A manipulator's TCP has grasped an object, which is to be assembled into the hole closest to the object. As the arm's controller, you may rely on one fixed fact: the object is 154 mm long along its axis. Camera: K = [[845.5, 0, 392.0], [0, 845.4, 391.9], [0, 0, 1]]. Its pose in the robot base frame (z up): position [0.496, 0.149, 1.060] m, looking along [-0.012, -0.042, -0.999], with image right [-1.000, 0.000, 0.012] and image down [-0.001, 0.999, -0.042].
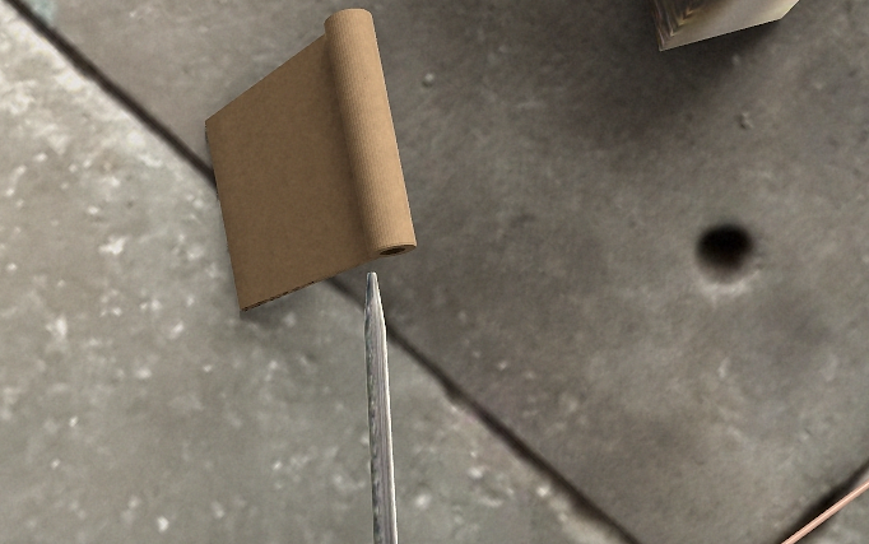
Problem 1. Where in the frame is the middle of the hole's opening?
(392, 251)

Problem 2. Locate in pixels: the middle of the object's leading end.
(371, 273)

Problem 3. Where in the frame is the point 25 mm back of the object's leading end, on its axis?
(376, 371)

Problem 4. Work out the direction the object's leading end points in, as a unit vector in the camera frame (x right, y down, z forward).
[-0.05, -0.96, 0.28]

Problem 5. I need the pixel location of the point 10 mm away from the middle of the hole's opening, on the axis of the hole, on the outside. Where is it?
(400, 291)

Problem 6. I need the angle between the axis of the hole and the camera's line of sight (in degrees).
78.5

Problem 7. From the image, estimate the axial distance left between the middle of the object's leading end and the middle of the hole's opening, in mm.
4.4

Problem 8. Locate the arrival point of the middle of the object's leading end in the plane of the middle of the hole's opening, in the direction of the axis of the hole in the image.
(368, 256)

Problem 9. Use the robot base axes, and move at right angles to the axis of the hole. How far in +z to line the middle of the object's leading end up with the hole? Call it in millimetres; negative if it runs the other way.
0.3

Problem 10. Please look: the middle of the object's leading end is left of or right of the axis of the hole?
Left

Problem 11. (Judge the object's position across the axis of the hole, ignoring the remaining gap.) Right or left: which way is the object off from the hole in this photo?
It's off to the left.

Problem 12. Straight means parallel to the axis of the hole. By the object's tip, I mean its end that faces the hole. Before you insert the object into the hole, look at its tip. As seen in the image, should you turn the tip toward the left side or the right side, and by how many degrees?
The left side, 7.1 degrees

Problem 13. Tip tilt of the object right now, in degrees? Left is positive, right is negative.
-7.1°

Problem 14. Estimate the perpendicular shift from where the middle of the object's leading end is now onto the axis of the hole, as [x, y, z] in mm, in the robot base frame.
[-5.9, -1.1, 0.3]

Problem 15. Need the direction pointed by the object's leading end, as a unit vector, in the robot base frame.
[0.05, -0.97, -0.24]

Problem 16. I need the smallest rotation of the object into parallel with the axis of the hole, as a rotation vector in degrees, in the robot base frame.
[-14, -3, 8]

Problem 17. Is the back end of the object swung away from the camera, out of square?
No

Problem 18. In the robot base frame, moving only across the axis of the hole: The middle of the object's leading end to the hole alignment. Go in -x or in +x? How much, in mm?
5.9 mm -x
